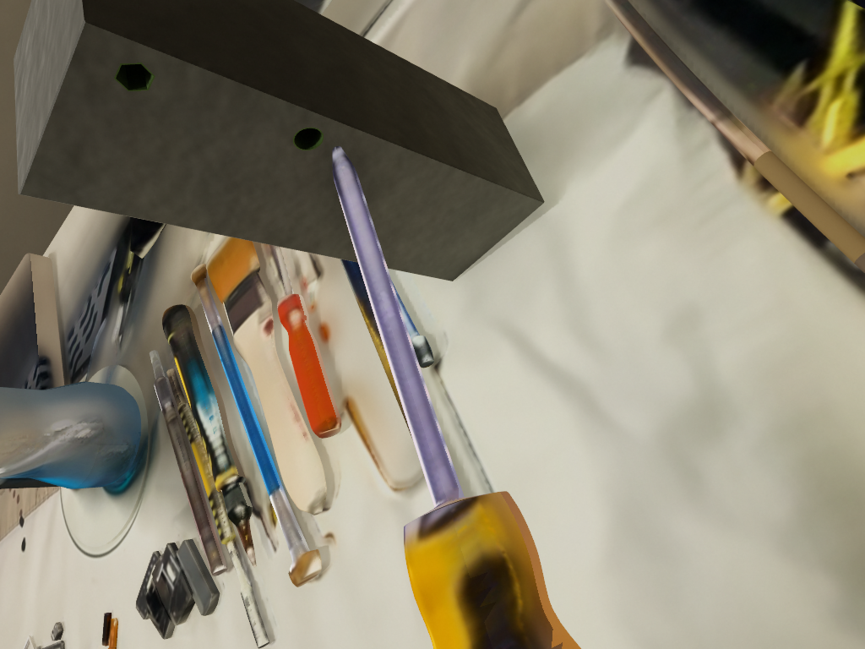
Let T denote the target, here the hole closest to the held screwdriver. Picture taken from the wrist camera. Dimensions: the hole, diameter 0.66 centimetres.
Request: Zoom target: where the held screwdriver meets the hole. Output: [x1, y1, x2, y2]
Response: [210, 50, 450, 290]
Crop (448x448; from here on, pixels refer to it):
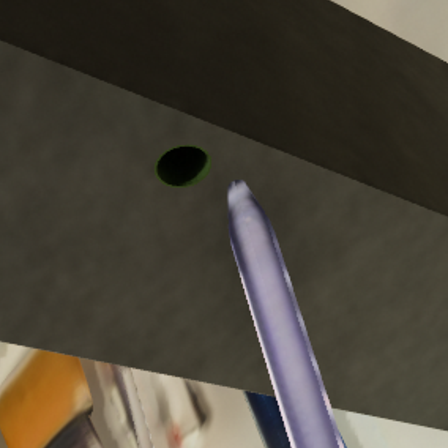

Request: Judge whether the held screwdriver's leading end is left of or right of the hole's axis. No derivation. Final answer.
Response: right

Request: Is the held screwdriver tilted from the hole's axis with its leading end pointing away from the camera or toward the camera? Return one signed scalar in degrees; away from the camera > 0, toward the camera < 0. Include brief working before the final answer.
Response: If it were straight, the held screwdriver would be seen about 47° from end-on
It's seen about 50° from end-on
Its tail end leans 50 - 47 = 3° away from the camera, so its leading end points toward the camera
Answer: -3

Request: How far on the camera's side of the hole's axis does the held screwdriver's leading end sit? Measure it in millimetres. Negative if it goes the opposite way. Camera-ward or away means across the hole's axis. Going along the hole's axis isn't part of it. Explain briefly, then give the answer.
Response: Leading end at [236, 186], hole at [183, 166]
Gap along the axis ≈ 9.7 mm
Pushed straight in, it lands at [217, 129]
Its miss has a component of 26.3 px toward the camera
Scale that way ≈ 6.06 px/mm
Offset = 26.3 / 6.06 = 4.3 mm
Answer: 4.3

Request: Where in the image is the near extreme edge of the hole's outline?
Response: [176, 147]

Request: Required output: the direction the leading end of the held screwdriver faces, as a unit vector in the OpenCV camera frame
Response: [-0.30, -0.87, 0.38]

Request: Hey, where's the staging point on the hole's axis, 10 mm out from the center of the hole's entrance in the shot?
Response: [201, 225]

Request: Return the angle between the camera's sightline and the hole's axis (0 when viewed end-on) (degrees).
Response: 45 degrees

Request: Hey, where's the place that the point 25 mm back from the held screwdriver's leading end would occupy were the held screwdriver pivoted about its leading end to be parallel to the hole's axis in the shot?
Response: [293, 351]
